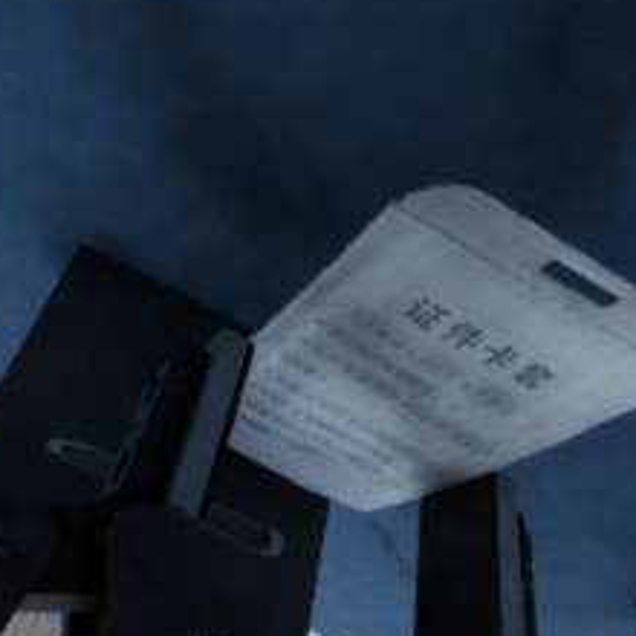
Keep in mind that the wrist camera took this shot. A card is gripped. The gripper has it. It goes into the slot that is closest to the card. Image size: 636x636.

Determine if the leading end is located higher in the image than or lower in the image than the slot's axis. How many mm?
4.8 mm higher
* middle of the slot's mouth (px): [169, 496]
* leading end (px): [273, 467]
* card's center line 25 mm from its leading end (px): [325, 435]
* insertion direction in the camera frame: [-0.42, 0.52, 0.74]
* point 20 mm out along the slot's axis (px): [199, 472]
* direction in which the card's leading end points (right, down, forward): [-0.42, 0.51, 0.76]
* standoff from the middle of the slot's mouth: 17.8 mm
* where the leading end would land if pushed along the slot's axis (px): [242, 487]
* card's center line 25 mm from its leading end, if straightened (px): [326, 433]
